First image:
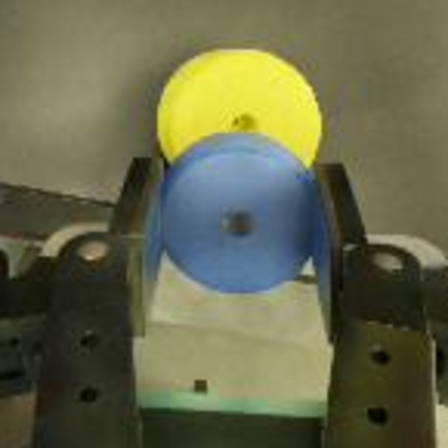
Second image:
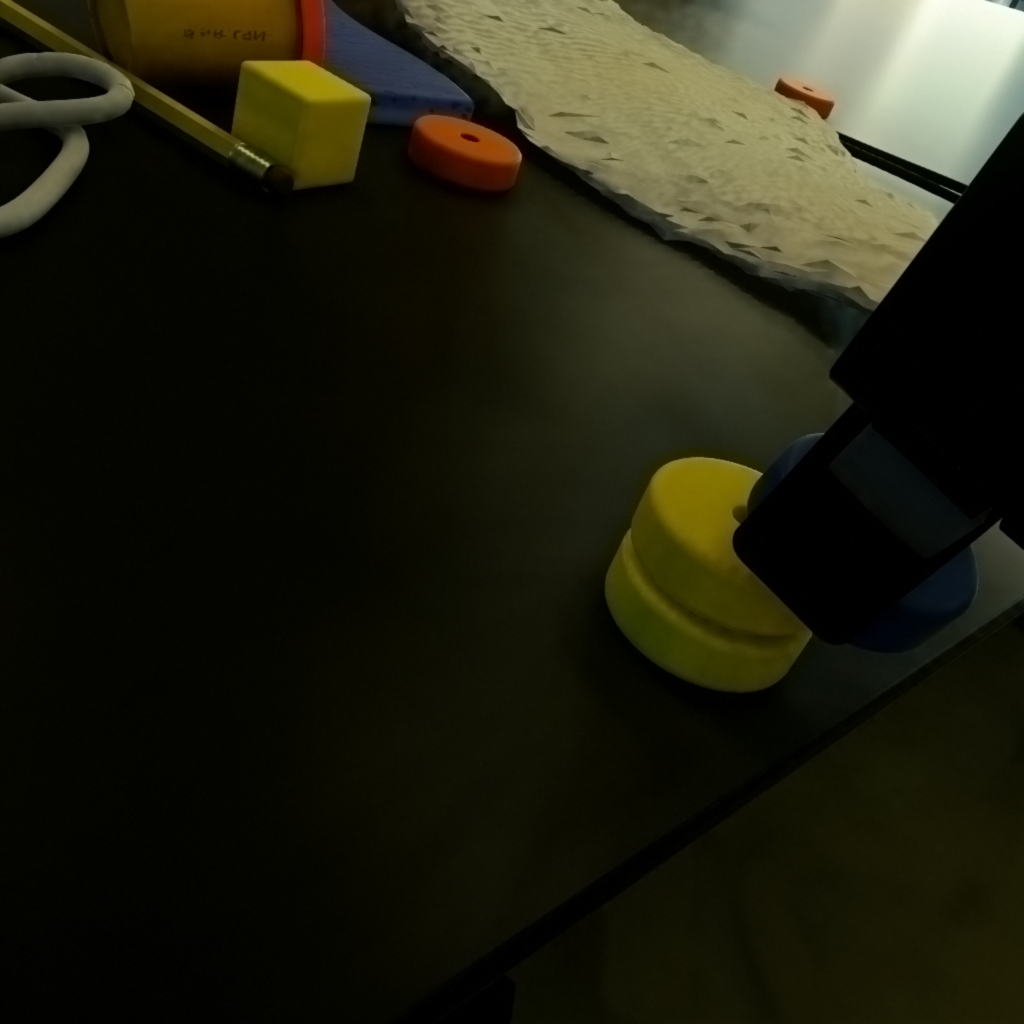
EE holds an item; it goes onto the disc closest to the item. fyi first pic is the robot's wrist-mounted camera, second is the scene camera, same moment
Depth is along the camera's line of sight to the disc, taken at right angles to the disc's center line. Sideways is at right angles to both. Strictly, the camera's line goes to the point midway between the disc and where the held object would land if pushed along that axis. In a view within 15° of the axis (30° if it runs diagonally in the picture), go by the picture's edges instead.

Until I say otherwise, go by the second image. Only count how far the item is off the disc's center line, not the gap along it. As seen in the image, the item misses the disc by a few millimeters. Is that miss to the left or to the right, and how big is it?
To the right, 16 mm
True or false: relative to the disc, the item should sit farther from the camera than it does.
True
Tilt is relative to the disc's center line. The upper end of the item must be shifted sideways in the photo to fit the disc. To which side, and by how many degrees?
Left, 11°
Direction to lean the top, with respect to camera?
Away from the camera.
